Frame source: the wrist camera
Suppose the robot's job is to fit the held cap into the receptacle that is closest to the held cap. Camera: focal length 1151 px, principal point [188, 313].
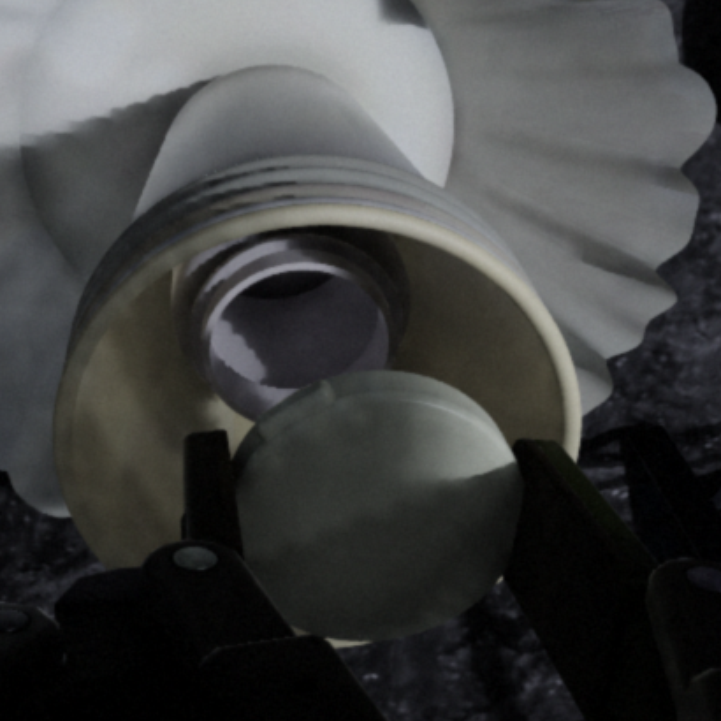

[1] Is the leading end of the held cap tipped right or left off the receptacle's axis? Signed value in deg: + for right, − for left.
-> -3

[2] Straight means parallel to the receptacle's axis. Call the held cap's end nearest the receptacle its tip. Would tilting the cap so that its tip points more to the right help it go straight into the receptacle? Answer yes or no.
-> yes

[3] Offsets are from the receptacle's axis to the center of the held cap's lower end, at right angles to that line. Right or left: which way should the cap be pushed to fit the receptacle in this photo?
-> It should be pushed to the left.

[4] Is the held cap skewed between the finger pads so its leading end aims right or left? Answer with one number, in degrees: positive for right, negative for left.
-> 0

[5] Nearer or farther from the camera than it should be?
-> nearer

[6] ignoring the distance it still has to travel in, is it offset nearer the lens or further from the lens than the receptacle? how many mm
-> nearer the lens, 1.1 mm

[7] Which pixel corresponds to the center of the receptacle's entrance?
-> [316, 451]

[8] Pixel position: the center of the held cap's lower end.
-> [367, 496]

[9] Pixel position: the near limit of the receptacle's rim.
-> [275, 227]

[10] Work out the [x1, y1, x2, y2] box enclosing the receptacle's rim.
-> [71, 225, 561, 638]

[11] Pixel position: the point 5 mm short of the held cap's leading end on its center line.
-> [373, 516]

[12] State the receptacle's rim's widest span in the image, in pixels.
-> 490 px

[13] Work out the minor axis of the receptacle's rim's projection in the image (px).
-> 410 px

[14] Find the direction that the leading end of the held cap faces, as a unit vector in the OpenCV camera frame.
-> [-0.02, -0.44, 0.90]

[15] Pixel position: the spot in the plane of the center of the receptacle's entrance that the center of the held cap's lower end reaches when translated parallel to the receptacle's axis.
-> [356, 439]

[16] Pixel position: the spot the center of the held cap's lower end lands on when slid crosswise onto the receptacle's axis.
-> [324, 509]
